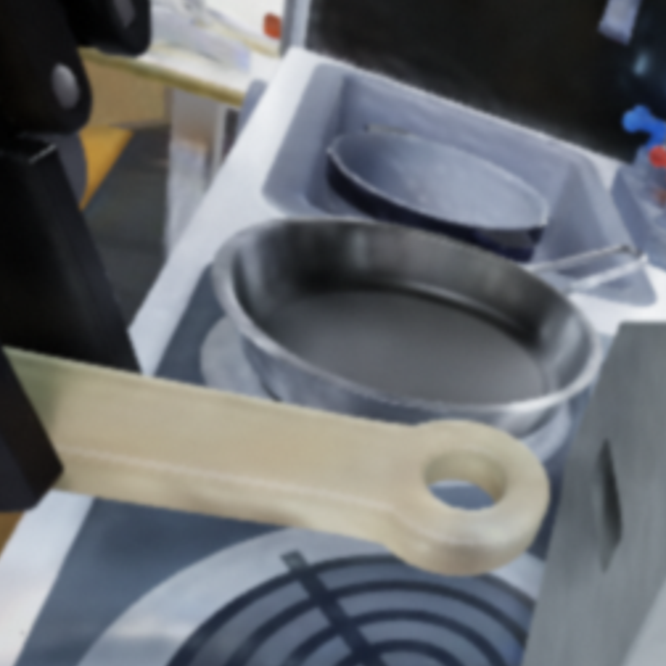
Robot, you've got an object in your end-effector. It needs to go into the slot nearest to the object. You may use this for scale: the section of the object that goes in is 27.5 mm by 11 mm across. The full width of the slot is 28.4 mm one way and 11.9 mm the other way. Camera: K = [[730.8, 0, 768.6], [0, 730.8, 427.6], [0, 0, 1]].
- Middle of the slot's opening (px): [605, 501]
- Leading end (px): [544, 510]
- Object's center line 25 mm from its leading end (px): [390, 483]
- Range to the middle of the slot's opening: 14.3 cm
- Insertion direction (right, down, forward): [0.87, 0.20, 0.46]
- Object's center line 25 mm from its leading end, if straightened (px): [389, 487]
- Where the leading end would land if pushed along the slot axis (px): [608, 519]
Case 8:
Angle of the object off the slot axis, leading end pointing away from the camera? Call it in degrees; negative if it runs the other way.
-3.7
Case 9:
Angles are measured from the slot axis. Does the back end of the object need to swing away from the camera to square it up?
No
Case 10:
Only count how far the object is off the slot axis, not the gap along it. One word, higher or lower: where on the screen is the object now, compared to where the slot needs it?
lower
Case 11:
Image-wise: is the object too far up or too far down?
Too far down
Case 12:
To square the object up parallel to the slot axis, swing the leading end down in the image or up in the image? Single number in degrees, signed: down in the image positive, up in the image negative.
-1.4
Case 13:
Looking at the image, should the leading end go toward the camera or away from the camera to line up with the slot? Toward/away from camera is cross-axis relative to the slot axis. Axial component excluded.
Away
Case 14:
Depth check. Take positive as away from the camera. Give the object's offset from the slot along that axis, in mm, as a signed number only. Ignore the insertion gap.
-4.1
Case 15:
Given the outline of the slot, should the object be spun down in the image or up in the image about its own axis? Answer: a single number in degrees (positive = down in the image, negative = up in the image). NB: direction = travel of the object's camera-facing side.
-8.5
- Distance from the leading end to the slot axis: 5.1 mm
